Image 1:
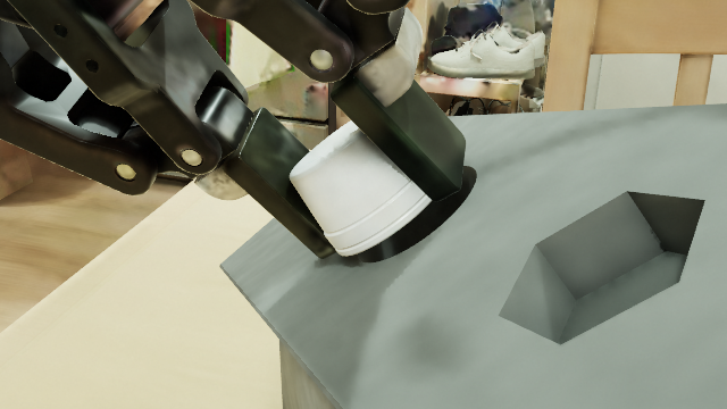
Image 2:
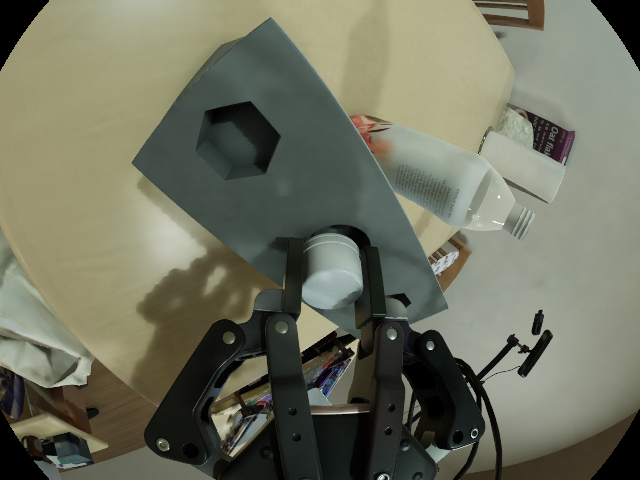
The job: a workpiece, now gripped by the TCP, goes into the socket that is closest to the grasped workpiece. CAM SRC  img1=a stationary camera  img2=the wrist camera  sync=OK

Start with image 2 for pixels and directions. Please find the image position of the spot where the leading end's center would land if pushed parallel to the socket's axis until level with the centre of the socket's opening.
(328,252)
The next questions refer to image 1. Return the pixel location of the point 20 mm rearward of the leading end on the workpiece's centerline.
(343,150)
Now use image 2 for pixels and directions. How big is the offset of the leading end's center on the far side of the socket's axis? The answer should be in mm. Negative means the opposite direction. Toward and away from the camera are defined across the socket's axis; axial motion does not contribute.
0.5
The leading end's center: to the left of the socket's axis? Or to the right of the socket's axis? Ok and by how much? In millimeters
Left, 4.9 mm
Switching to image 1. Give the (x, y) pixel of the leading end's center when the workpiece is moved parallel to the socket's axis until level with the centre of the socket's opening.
(399,224)
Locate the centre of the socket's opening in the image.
(415,212)
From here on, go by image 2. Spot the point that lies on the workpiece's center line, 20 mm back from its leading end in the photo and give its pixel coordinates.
(331,286)
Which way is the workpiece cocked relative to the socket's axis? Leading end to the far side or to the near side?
Far side
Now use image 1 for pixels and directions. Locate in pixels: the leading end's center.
(391,214)
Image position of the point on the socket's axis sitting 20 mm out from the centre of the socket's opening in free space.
(367,150)
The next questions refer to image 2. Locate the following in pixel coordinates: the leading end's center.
(328,257)
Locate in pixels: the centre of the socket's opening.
(337,250)
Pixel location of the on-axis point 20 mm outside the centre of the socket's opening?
(341,280)
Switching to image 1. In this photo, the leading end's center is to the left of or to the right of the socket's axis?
Left
